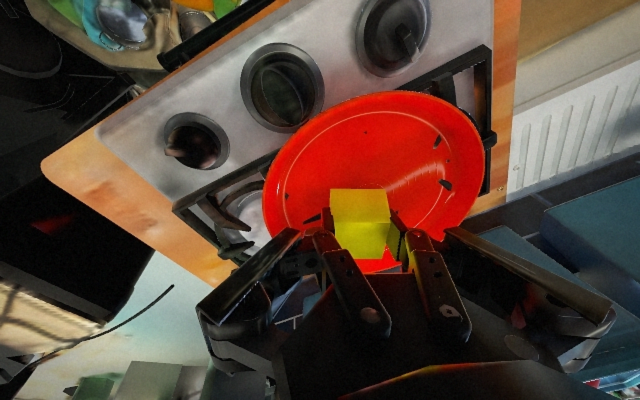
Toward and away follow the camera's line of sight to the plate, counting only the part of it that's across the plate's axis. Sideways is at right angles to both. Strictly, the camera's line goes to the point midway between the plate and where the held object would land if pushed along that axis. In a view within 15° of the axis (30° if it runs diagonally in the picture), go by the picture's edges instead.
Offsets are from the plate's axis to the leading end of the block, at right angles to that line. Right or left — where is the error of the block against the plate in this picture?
Left
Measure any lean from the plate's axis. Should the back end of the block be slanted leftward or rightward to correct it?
It should be slanted rightward.
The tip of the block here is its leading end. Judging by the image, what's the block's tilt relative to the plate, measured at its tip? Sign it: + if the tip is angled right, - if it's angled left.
6°
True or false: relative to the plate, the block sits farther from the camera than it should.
False
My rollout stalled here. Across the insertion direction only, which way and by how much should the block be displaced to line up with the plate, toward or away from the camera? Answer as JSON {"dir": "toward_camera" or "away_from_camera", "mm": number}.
{"dir": "away_from_camera", "mm": 16}
